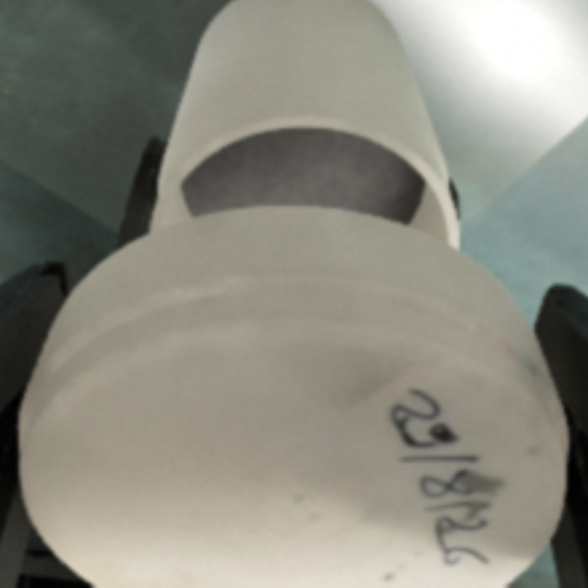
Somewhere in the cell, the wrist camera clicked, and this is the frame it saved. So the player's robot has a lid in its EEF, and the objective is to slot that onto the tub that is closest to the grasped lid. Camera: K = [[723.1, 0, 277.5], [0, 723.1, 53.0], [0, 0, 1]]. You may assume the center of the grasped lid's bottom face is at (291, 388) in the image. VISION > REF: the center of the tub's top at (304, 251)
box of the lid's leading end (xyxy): [48, 201, 539, 522]
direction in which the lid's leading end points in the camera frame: [0.03, -0.49, 0.87]
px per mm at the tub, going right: 5.8
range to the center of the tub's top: 12.9 cm
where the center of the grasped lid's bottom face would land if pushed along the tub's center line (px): (291, 230)
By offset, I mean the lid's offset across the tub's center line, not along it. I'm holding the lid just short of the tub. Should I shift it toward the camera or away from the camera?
I should shift it away from the camera.
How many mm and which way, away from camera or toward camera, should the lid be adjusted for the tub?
4 mm away from the camera.
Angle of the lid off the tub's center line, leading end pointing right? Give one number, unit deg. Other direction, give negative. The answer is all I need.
1
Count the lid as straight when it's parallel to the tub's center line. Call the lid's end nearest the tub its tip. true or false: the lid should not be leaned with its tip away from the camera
false
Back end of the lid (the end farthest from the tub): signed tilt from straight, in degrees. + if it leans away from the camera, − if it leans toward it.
5°
